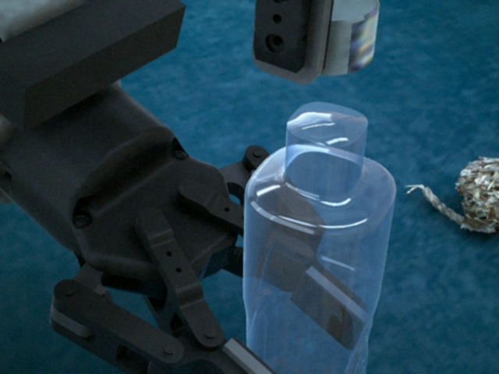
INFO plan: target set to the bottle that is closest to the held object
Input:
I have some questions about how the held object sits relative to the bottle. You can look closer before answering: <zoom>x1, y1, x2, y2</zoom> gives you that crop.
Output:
<zoom>200, 0, 410, 210</zoom>
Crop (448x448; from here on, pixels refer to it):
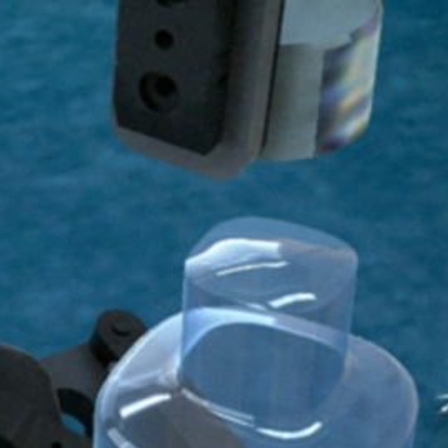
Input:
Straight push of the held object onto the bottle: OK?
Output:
Not yet. Shift the held object 0.41 cm right. Then guide it straight on.
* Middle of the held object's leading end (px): (255, 107)
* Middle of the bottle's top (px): (271, 262)
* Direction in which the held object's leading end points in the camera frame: [-0.01, 0.80, 0.60]
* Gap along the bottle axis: 2.84 cm
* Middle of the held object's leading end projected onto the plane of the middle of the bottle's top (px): (246, 261)
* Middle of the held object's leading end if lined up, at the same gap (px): (282, 107)
